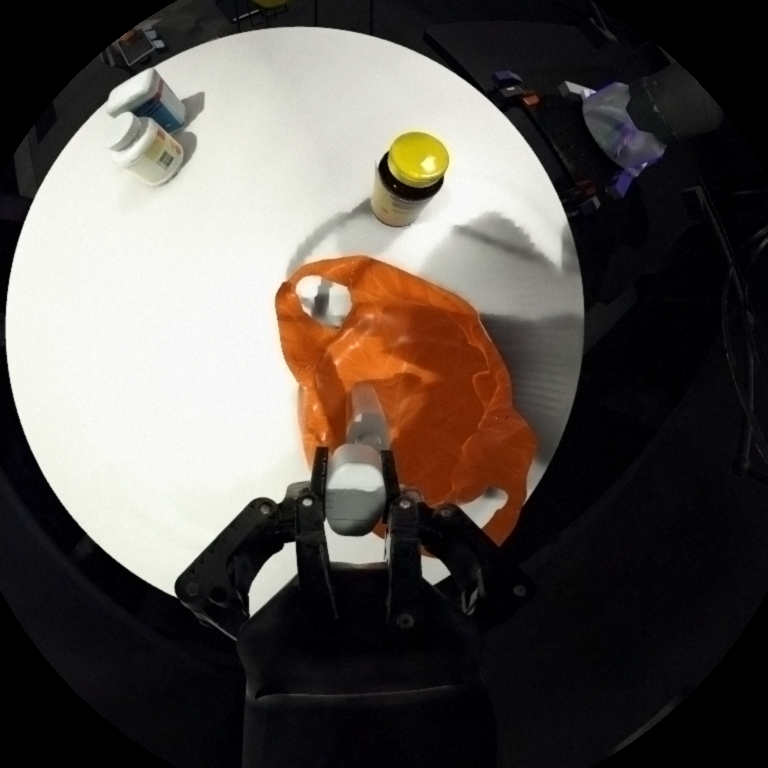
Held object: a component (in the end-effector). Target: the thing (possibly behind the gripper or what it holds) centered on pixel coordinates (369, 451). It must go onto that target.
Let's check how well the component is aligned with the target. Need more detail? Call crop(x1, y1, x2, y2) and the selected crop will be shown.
crop(290, 400, 420, 530)
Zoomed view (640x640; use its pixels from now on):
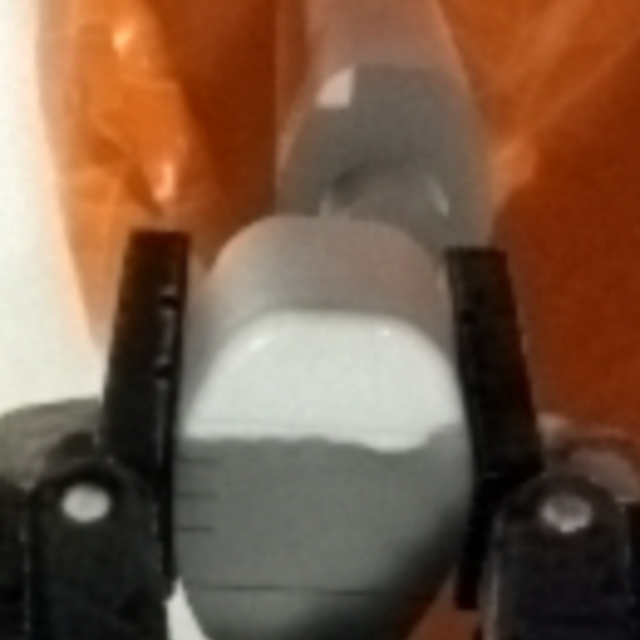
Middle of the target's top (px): (390, 251)
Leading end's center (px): (312, 398)
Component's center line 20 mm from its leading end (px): (318, 508)
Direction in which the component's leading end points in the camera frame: [-0.12, -0.26, 0.96]
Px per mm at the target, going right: 7.4
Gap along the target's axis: 39.5 mm
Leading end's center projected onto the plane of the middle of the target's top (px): (304, 244)
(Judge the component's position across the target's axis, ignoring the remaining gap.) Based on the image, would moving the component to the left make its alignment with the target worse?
Yes
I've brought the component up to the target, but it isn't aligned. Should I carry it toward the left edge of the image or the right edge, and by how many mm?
The right edge, 11.4 mm
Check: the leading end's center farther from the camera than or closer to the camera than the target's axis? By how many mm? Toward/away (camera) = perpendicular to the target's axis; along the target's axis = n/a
Closer, 2.5 mm
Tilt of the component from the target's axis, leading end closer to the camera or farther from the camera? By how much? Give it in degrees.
Closer, 2.0°
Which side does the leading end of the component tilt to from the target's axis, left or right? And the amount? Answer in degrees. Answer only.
Right, 0.3°
